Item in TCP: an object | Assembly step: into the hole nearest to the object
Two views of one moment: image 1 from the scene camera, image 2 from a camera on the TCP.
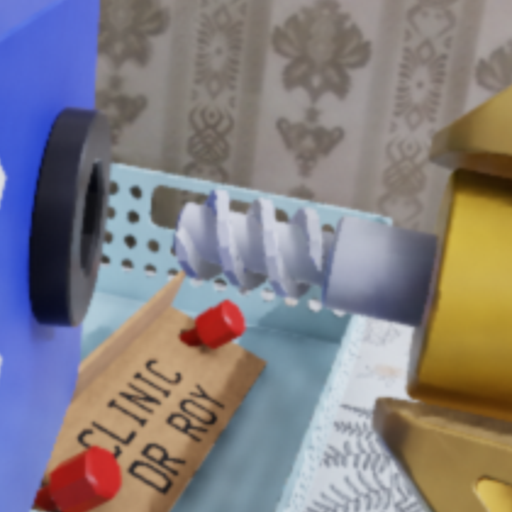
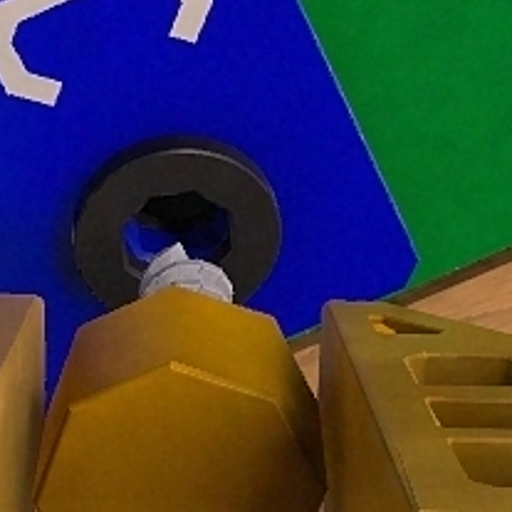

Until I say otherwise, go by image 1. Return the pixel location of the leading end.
(181, 228)
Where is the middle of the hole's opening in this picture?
(92, 217)
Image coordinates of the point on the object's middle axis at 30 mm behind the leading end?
(445, 285)
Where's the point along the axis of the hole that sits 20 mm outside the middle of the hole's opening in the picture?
(273, 235)
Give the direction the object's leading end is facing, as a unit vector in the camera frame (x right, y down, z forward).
[-0.98, -0.21, 0.04]
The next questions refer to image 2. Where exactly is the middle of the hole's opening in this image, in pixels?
(178, 241)
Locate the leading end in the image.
(185, 283)
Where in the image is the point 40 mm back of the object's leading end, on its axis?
(180, 470)
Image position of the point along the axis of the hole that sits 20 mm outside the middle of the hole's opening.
(198, 345)
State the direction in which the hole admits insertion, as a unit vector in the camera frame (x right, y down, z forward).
[-0.10, -0.42, 0.90]
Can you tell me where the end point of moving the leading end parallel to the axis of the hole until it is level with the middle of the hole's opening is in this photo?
(176, 235)
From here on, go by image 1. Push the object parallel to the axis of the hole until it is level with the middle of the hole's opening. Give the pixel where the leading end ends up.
(91, 219)
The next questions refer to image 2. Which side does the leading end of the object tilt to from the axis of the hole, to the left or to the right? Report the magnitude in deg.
Right, 5°
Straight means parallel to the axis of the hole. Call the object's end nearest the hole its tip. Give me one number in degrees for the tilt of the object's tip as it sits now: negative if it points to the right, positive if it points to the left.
-5°
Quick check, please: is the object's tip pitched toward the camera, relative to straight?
No
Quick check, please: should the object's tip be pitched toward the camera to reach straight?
Yes
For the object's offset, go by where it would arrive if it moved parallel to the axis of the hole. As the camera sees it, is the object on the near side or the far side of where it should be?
the near side
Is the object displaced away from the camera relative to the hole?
No
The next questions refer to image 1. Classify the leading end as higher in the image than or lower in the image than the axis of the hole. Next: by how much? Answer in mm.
Lower, 0.2 mm
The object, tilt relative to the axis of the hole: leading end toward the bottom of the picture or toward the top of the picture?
Up
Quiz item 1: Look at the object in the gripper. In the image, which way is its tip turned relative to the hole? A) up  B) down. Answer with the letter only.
A
